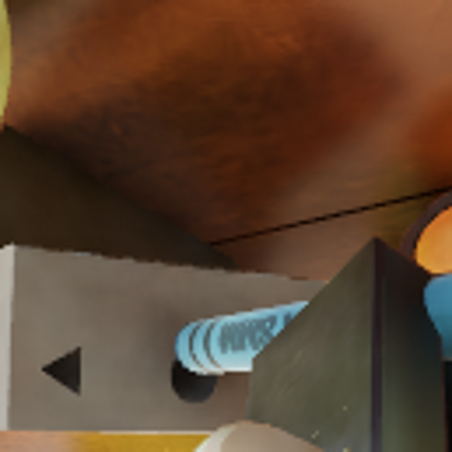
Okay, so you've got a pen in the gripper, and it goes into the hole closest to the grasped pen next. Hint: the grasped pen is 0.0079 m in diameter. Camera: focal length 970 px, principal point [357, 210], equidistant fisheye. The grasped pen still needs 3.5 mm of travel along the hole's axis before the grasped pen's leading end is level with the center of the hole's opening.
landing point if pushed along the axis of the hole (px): [185, 348]
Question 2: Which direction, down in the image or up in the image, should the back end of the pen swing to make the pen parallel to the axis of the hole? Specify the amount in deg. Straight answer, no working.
0°
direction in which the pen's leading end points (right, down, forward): [-0.50, 0.17, 0.85]
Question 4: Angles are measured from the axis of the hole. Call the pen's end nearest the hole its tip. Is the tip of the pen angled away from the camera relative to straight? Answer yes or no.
yes
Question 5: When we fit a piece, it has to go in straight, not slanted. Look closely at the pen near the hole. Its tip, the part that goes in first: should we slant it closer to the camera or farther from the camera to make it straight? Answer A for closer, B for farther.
A
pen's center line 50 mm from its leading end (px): [358, 329]
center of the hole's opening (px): [194, 376]
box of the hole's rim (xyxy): [170, 349, 217, 403]
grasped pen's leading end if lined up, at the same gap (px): [205, 376]
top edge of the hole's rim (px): [192, 349]
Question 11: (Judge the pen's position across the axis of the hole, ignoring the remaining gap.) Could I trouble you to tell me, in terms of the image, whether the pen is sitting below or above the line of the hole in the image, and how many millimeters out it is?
Above, 5 mm
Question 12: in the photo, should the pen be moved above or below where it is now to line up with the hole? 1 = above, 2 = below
2
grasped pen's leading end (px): [196, 347]
